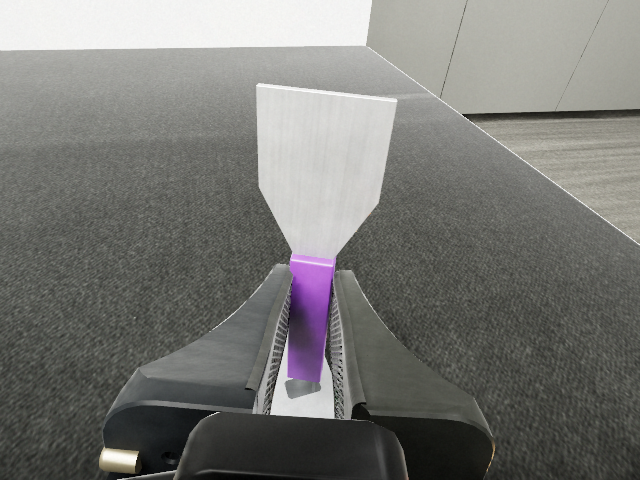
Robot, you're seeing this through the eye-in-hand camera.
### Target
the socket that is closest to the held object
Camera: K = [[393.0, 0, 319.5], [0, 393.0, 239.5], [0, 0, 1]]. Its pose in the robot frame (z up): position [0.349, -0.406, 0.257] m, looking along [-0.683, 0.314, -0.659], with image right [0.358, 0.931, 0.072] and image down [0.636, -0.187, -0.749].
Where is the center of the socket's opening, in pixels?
(302, 385)
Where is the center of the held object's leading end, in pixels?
(304, 373)
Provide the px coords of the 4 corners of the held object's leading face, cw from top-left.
(289, 362), (322, 367), (320, 384), (285, 378)
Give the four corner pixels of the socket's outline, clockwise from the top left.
(283, 381), (315, 372), (322, 390), (288, 399)
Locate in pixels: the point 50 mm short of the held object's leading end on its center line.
(311, 282)
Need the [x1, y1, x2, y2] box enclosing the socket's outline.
[283, 372, 322, 399]
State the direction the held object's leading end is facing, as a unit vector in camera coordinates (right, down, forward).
[-0.07, 0.80, 0.59]
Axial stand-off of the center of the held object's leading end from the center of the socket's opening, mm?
10.8 mm
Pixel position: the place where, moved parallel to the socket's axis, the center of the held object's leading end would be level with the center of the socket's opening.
(303, 386)
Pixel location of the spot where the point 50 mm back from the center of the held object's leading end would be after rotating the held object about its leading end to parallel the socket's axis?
(311, 292)
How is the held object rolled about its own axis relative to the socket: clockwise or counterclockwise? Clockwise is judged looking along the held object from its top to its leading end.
clockwise
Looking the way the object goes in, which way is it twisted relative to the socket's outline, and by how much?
Clockwise, 27.2°
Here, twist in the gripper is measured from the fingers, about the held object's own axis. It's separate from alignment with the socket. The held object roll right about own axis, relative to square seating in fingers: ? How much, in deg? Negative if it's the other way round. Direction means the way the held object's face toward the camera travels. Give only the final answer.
-6.1
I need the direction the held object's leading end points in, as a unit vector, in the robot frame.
[0.08, -0.03, -1.00]
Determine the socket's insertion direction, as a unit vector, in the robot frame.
[0.00, 0.00, -1.00]
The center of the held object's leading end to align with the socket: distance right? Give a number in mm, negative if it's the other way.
-0.3
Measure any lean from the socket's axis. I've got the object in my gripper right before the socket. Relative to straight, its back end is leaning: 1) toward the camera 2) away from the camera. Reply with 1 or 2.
2
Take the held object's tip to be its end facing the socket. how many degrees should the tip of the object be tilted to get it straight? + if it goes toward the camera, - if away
-4.8°
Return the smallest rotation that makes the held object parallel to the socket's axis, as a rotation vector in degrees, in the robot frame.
[2, 5, 0]
